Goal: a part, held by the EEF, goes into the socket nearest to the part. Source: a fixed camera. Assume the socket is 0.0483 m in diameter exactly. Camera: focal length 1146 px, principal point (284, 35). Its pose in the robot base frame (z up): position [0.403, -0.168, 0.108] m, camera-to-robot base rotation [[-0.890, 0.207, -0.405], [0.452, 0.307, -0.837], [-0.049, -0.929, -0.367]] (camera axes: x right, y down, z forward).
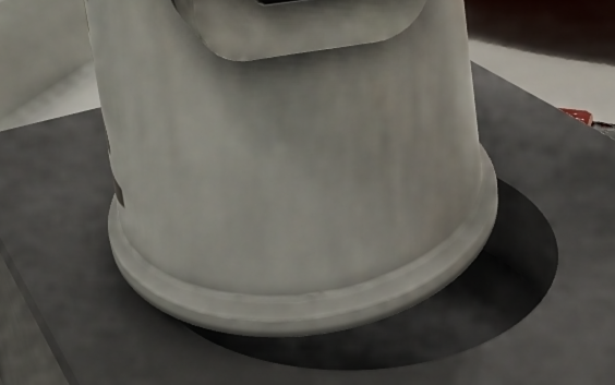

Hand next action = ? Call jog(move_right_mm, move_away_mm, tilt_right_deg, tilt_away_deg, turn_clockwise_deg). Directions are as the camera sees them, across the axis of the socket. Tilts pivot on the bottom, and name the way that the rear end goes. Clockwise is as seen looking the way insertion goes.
jog(5.5, -0.8, 4, 6, 0)

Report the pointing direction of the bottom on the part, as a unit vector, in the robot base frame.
[-0.11, -0.05, -0.99]

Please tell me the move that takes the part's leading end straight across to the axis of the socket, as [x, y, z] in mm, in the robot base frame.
[-4.5, 3.3, 0.0]

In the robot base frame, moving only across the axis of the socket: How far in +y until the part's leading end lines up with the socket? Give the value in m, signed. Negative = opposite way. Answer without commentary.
0.0033

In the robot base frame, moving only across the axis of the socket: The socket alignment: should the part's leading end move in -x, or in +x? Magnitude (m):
-x, 0.0045 m
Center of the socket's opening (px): (350, 240)
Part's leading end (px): (302, 206)
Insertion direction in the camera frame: [0.05, 0.93, 0.37]
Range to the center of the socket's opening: 13.9 cm
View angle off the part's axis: 54.7°
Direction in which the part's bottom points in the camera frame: [0.12, 0.88, 0.45]
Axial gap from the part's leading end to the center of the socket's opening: 0.0044 m
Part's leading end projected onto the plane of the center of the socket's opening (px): (304, 238)
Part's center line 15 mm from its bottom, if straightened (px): (296, 90)
